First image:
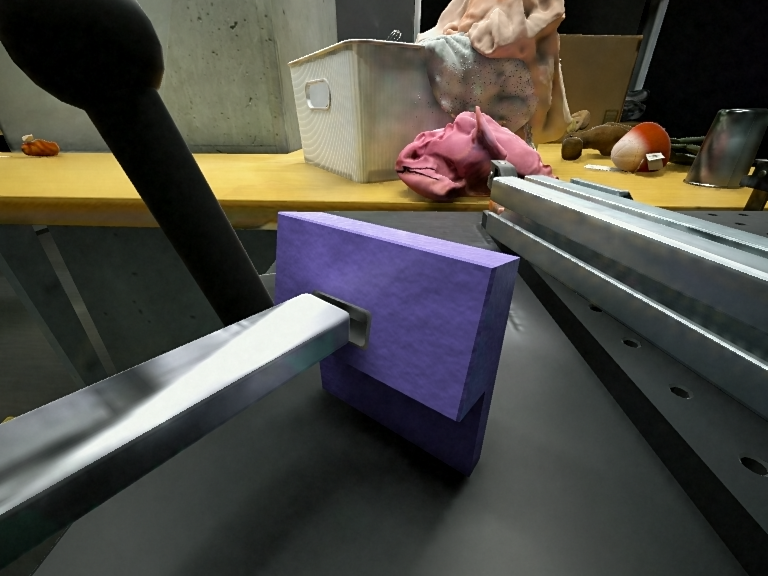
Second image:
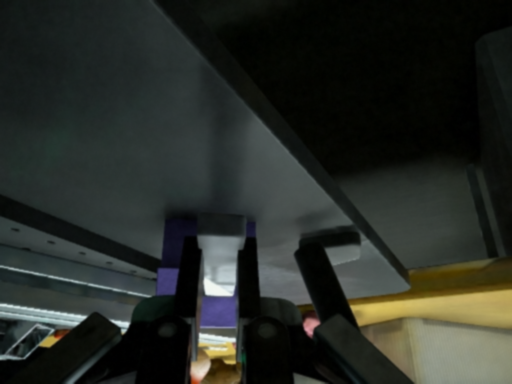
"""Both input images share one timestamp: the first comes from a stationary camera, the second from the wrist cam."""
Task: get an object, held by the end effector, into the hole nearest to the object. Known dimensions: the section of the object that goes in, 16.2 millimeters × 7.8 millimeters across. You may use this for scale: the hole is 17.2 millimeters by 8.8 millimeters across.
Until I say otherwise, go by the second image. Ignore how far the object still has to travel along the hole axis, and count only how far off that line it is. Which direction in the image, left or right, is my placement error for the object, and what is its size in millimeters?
Right, 2.4 mm

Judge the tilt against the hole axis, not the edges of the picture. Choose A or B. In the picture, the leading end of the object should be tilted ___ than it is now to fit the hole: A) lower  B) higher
B

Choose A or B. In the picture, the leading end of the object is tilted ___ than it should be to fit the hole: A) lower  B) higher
A

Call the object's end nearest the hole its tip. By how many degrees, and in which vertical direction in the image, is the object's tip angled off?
8° down
